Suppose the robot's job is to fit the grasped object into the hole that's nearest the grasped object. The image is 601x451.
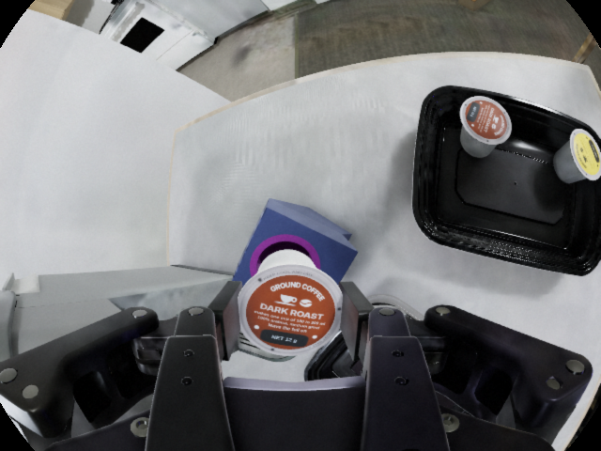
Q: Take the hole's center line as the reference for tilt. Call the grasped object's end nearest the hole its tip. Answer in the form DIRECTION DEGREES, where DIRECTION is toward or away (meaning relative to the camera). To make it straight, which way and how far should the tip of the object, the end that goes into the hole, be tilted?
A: toward 3
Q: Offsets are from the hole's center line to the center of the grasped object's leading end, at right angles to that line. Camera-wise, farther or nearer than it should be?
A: Nearer
